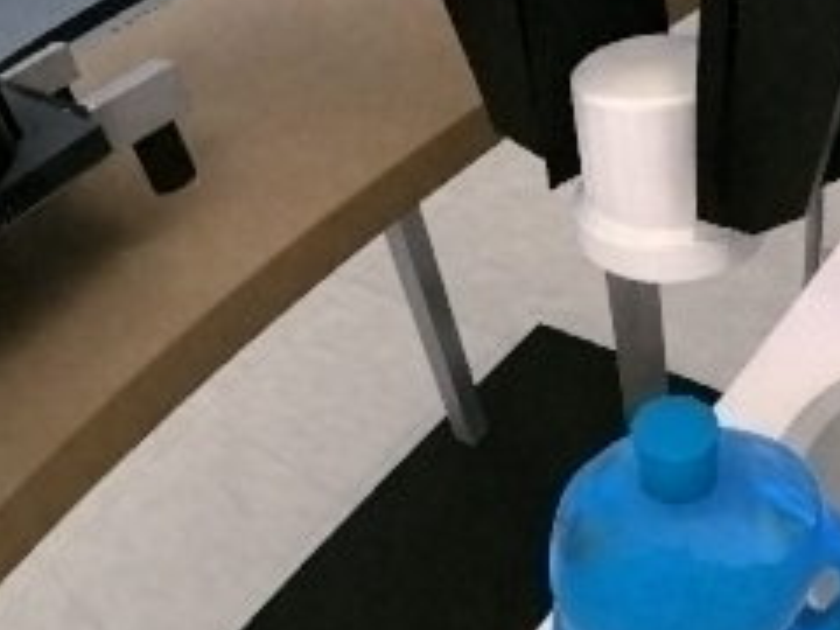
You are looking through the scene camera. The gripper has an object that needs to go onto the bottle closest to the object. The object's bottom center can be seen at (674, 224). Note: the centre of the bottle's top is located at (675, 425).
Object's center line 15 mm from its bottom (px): (663, 126)
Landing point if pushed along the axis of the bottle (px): (689, 448)
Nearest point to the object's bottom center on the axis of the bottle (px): (656, 203)

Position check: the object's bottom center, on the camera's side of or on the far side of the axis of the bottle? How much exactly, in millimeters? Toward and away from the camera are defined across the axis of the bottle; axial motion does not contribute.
5.4 mm to the camera's side

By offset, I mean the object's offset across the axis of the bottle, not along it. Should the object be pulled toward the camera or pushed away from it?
pushed
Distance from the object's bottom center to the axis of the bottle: 5.8 mm
